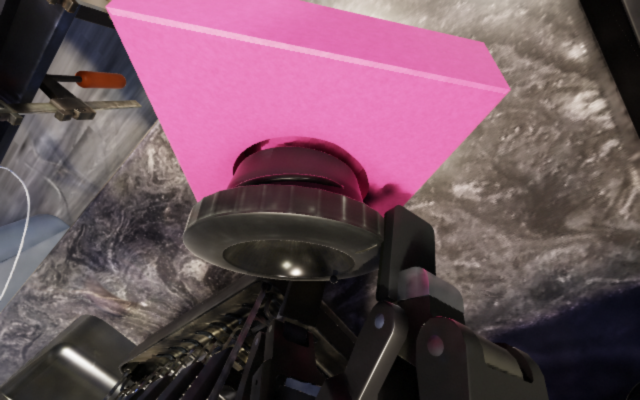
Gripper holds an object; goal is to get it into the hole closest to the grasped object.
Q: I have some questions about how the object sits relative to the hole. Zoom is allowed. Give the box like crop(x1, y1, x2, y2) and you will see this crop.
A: crop(130, 40, 370, 280)
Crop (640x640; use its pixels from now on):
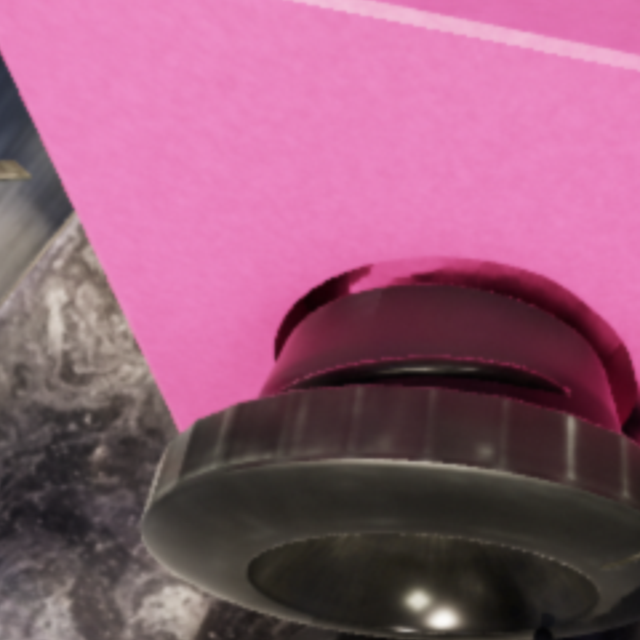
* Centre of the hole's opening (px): [459, 389]
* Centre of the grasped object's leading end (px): [447, 389]
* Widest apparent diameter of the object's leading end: 326 px
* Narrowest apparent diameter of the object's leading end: 179 px
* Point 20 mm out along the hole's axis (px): [451, 476]
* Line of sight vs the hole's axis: 56°
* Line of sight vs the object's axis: 57°
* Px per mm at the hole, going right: 4.9
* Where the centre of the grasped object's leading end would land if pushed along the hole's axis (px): [447, 383]
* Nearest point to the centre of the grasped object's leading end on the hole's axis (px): [458, 395]

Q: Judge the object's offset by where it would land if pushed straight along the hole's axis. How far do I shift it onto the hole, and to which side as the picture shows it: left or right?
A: 2 mm to the right

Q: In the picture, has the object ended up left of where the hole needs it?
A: Yes

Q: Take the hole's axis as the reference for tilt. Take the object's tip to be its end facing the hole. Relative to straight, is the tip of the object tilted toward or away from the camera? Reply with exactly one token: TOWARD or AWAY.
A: TOWARD

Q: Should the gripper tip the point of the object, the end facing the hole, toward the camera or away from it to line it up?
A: Away from it
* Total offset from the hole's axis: 3 mm
